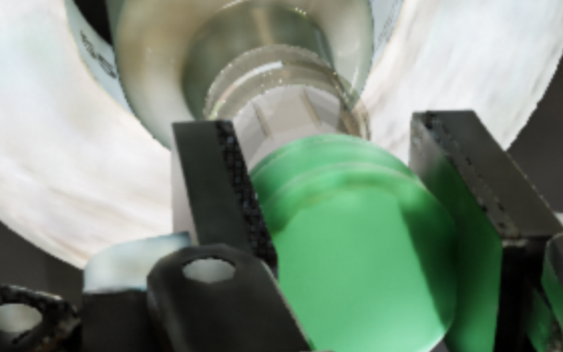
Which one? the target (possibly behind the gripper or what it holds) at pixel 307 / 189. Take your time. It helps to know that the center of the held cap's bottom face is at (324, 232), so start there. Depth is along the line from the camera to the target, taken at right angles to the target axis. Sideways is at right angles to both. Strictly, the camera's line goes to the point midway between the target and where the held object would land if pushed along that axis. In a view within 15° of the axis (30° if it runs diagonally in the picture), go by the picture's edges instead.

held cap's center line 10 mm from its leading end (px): (341, 259)
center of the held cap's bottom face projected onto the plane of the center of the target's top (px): (288, 151)
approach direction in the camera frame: [-0.05, -0.47, 0.88]

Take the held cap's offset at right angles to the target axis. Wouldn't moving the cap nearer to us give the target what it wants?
No

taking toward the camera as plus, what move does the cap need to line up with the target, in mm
-6.6 mm

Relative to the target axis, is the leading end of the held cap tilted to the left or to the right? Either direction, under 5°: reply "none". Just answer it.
none

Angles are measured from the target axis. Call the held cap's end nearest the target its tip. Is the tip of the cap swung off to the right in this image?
No.

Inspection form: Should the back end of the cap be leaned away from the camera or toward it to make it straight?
The back end should be leaned 6° away from the camera.
